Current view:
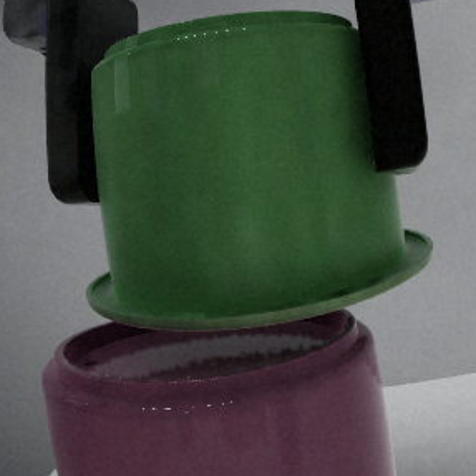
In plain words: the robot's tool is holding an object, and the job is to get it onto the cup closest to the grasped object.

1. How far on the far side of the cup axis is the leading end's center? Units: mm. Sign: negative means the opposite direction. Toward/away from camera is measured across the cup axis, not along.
10.5

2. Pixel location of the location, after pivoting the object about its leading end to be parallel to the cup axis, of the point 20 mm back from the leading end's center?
(246, 149)

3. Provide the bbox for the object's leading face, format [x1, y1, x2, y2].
[88, 235, 433, 335]

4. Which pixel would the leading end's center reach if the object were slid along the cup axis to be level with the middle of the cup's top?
(264, 308)

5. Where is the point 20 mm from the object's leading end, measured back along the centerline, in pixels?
(242, 149)

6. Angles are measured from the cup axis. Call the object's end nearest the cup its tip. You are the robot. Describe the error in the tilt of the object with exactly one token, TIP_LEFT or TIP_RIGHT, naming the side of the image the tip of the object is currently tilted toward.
TIP_RIGHT

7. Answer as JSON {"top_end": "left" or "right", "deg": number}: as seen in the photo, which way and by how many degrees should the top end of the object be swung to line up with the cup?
{"top_end": "right", "deg": 2}

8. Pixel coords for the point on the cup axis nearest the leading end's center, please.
(198, 292)

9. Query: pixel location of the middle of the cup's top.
(203, 331)

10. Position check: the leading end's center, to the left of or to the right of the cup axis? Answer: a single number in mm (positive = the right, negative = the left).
9.5

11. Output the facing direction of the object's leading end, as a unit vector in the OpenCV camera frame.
[0.13, 0.99, 0.01]

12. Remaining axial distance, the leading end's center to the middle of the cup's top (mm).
5.7 mm

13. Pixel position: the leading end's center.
(260, 274)

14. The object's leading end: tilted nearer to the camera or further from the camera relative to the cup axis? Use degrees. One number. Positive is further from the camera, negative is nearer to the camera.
5

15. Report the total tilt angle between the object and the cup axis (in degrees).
5 degrees
